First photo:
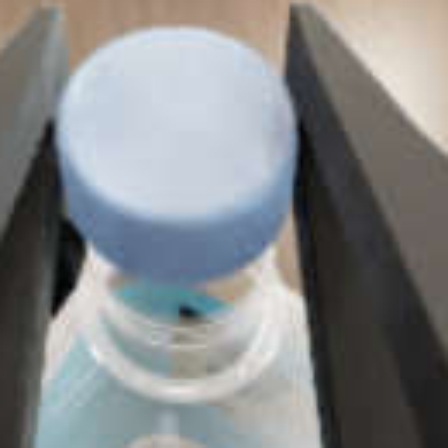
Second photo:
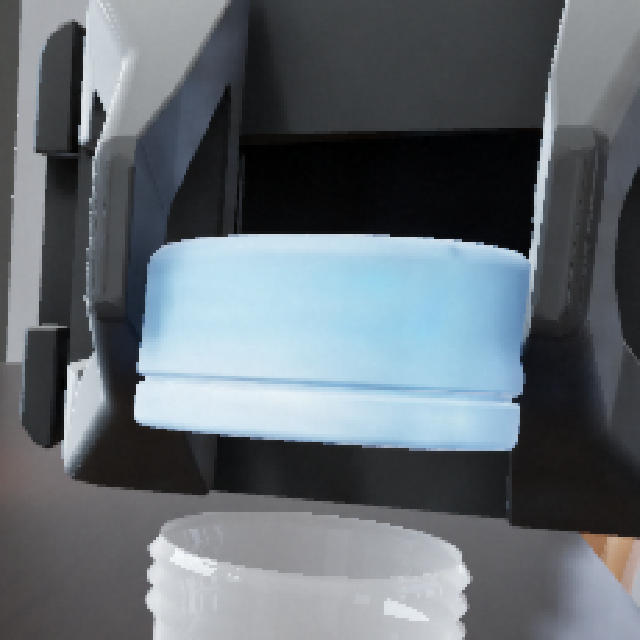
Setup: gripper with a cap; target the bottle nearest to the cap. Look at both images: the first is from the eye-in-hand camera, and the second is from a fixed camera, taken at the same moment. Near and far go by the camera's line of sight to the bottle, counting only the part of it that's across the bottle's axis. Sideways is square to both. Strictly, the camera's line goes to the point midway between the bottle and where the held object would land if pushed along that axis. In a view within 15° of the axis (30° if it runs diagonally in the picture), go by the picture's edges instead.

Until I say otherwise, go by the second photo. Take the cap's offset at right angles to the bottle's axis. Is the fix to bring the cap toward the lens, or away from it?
Away from the lens, 2 mm.

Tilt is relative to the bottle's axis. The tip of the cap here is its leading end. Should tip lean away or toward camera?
away

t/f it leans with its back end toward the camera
false
